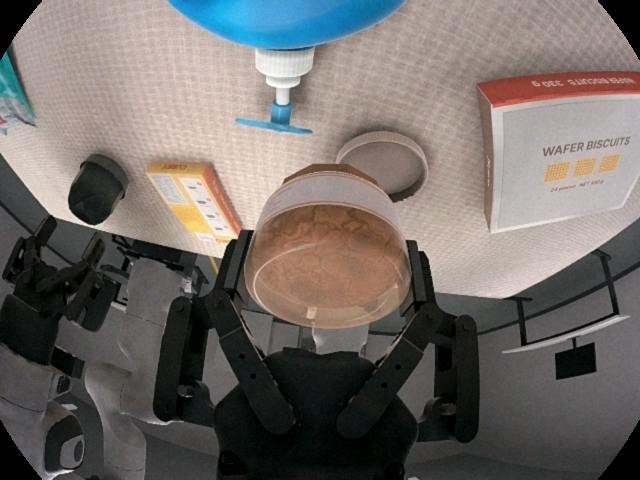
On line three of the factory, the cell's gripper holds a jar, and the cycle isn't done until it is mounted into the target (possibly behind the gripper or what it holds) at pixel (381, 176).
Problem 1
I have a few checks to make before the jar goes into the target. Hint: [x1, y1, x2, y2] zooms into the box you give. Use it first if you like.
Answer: [100, 0, 470, 370]
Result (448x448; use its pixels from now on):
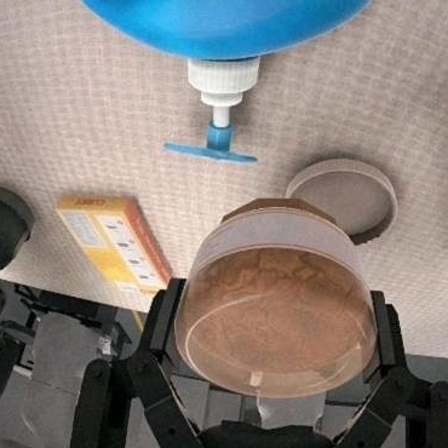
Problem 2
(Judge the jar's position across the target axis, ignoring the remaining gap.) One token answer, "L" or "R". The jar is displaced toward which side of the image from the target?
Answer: L
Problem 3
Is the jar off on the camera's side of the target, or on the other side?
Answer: the camera's side
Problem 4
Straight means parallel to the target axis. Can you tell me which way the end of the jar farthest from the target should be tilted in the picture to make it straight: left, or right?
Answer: Left
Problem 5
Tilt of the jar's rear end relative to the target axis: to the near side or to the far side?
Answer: Near side
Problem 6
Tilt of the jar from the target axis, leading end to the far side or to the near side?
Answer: Far side
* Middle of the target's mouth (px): [341, 214]
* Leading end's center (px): [278, 259]
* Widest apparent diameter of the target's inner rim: 105 px
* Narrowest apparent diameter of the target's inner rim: 74 px
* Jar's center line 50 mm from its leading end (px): [274, 334]
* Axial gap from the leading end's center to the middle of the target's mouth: 63 mm
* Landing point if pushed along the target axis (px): [286, 183]
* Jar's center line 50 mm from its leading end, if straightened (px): [269, 348]
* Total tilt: 16°
